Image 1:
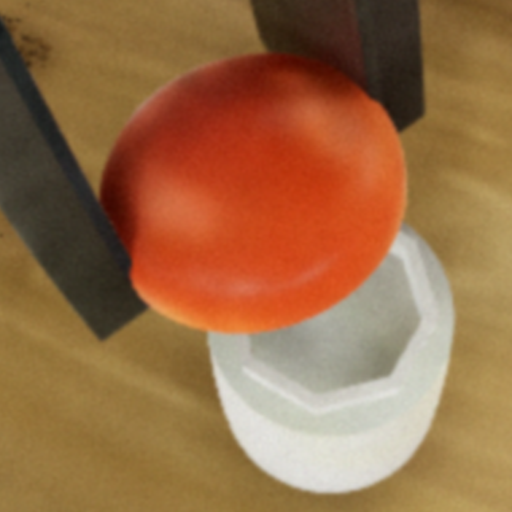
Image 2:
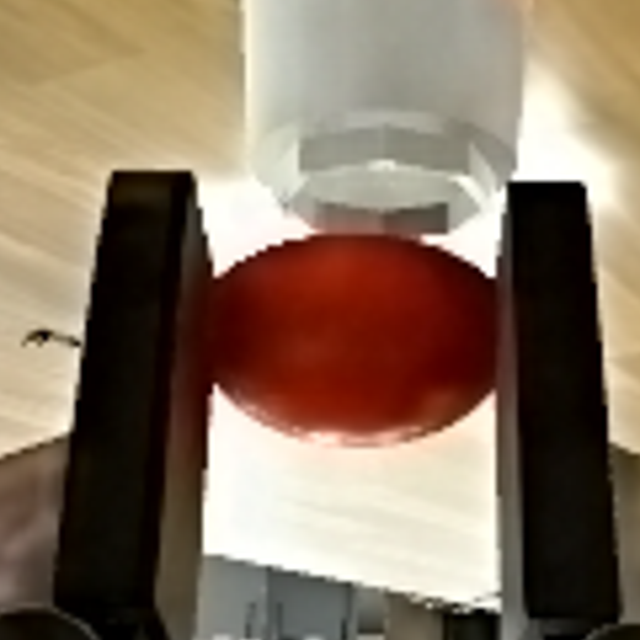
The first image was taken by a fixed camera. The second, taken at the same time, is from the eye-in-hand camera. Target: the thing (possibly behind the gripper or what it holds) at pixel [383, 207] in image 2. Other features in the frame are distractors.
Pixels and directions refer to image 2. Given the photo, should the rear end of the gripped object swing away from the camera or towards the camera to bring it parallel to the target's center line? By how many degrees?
Away, 14.4 deg
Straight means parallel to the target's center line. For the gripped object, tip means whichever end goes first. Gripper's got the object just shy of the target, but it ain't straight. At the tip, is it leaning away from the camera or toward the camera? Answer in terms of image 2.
Away
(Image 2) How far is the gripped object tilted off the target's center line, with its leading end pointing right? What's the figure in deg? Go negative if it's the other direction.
-0.2
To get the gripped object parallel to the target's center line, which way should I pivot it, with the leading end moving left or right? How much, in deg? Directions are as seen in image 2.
Right, 0.2 deg
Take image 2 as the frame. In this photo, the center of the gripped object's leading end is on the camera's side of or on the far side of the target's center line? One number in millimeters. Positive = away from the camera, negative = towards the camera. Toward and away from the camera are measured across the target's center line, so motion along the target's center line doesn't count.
-9.0
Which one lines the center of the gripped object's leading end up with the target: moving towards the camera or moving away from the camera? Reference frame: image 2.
Away
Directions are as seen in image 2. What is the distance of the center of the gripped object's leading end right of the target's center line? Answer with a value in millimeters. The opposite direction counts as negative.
-2.5
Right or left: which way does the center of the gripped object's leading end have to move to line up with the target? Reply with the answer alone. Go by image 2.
Right
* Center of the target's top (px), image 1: (330,301)
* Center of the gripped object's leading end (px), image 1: (255,197)
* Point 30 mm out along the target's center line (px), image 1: (333,189)
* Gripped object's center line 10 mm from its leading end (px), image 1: (232,131)
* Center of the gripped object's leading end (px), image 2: (355,319)
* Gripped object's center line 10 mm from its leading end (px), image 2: (353,413)
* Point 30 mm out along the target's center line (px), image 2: (378,493)
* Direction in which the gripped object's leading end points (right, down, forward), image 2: [0.01, -0.83, 0.56]
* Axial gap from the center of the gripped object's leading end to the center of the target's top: 15.1 mm
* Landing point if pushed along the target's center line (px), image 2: (359,172)
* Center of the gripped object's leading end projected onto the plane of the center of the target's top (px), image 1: (264,252)
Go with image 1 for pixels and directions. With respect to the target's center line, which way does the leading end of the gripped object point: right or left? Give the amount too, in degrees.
Right, 7.3 deg
